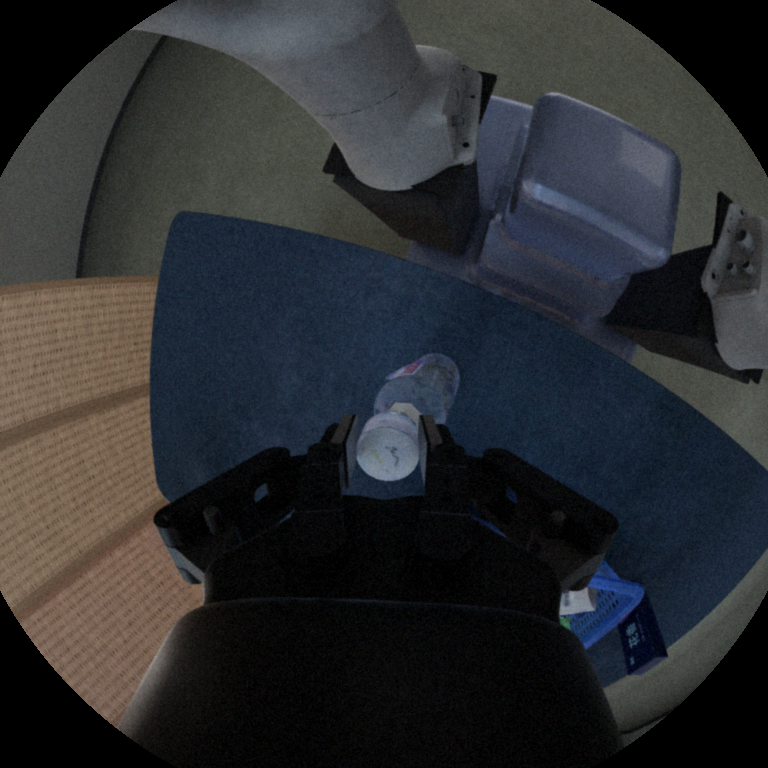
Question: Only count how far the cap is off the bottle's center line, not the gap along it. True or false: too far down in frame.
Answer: False
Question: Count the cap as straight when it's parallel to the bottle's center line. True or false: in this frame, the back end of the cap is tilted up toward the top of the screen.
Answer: False
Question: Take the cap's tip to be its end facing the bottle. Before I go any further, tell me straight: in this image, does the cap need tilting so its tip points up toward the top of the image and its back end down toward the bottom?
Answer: No
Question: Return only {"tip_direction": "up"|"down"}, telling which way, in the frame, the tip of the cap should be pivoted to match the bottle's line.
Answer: {"tip_direction": "down"}
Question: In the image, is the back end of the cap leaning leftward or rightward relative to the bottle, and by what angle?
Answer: Rightward, 12°
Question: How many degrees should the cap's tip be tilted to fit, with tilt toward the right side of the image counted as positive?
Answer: 12°
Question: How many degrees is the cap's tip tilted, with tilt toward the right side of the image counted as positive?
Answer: -12°
